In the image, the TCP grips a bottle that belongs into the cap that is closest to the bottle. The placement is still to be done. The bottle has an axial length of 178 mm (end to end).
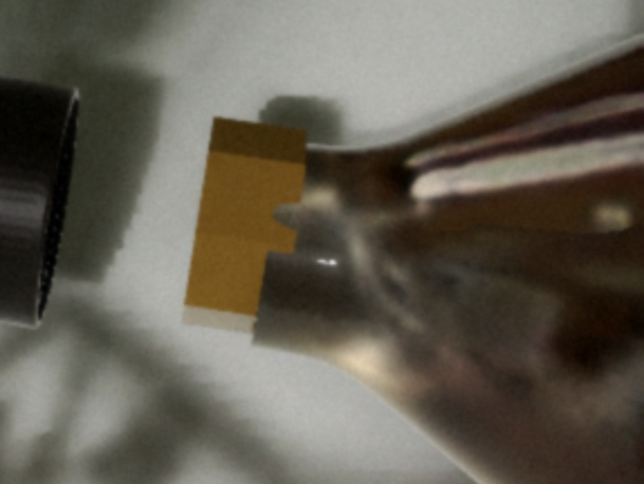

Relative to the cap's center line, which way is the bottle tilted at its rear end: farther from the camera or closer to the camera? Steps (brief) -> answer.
If it were straight, the bottle would be seen about 91° from end-on
It's seen about 89° from end-on
Its rear end leans 91 - 89 = 2° closer to the camera, so its leading end points farther from the camera
=> closer

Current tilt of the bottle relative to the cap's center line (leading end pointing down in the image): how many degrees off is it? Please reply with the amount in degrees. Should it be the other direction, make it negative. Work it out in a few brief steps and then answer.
Leading end at (195, 220)
50 mm back along its center line: (610, 281)
If it were straight, that would be at (605, 287)
The difference has a component of 6.6 px up in the image
At about 8.31 px/mm, that's 6.6 / 8.31 = 0.8 mm
Its rear end leans asin(0.8 / 50) = 1° that way, so its leading end points down in the image
=> 1

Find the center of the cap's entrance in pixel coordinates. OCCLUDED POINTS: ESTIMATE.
(56, 208)

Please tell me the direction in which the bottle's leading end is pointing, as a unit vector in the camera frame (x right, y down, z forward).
[-0.98, -0.15, 0.11]

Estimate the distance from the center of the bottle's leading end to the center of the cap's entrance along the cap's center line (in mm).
17.5 mm

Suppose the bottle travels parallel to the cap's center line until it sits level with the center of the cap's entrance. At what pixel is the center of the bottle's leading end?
(56, 197)

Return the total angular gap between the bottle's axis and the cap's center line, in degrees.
2°
